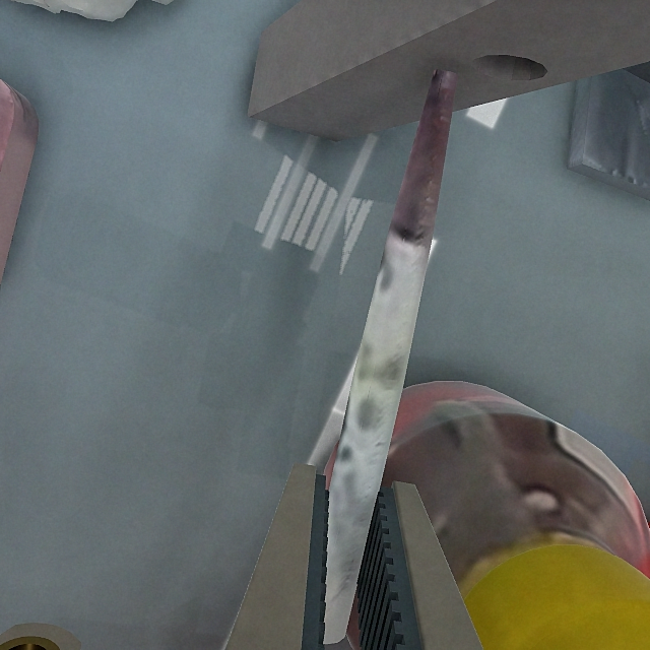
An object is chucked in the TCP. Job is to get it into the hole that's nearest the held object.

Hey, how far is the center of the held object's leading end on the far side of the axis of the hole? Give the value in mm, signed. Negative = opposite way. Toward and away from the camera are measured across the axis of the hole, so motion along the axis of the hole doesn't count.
1
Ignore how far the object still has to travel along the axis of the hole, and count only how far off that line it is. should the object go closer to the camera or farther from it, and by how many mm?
closer to the camera, 1 mm
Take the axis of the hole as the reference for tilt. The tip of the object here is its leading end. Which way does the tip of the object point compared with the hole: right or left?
Right
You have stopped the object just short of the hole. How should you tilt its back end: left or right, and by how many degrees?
Right, 2°
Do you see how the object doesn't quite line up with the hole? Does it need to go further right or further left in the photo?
It needs to go further right.
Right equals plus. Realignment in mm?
9 mm
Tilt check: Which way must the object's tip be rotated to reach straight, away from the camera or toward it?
The tip must be rotated 8° away from the camera.
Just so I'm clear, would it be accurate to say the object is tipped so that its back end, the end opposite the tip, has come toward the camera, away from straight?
No
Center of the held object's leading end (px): (446, 72)
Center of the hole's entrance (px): (509, 68)
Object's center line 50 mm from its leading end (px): (379, 374)
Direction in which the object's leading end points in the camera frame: [0.19, -0.96, -0.22]
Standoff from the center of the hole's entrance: 1 mm
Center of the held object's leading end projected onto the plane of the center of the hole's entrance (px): (447, 63)
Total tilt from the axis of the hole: 9 degrees
